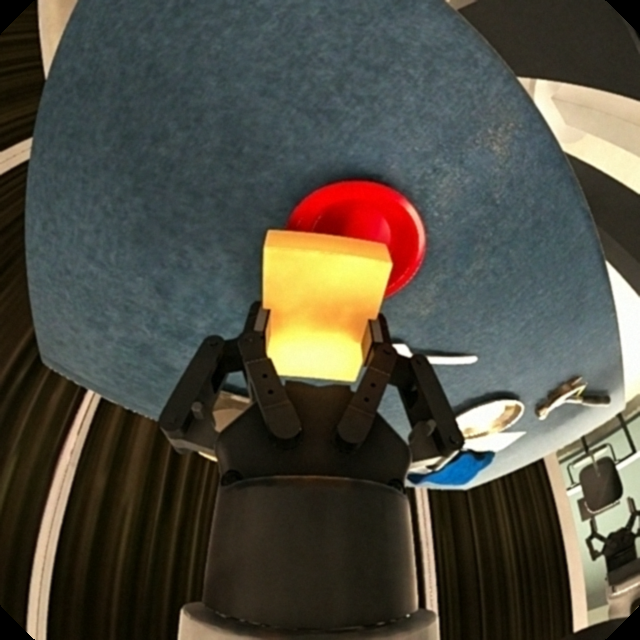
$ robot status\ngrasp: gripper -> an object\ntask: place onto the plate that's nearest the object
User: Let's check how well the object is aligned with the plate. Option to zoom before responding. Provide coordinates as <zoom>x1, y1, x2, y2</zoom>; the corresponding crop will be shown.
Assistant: <zoom>180, 90, 560, 470</zoom>
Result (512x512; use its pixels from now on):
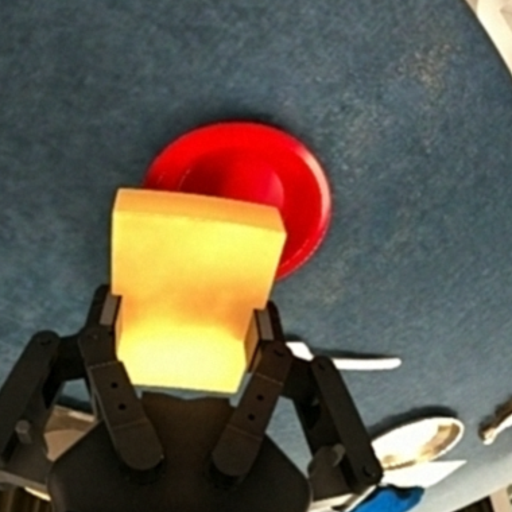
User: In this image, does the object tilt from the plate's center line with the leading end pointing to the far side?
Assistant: yes
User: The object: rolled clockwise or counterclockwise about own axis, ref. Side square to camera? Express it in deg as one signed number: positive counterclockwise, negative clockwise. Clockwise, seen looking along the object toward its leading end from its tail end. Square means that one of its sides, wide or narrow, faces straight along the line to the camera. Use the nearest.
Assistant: -5
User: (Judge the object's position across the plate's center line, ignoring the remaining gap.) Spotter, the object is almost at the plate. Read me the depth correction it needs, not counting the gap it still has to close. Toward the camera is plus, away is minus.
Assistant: +27 mm
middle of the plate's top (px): [236, 215]
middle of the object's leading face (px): [187, 288]
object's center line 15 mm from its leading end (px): [186, 307]
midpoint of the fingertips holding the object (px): [186, 298]
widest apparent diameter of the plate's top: 192 px
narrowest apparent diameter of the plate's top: 166 px
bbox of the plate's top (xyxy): [138, 123, 331, 288]
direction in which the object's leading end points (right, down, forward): [0.02, -0.65, 0.76]
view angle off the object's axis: 38 degrees
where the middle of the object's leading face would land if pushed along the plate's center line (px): [187, 262]
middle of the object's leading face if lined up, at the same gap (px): [240, 240]
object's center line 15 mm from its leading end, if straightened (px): [186, 309]
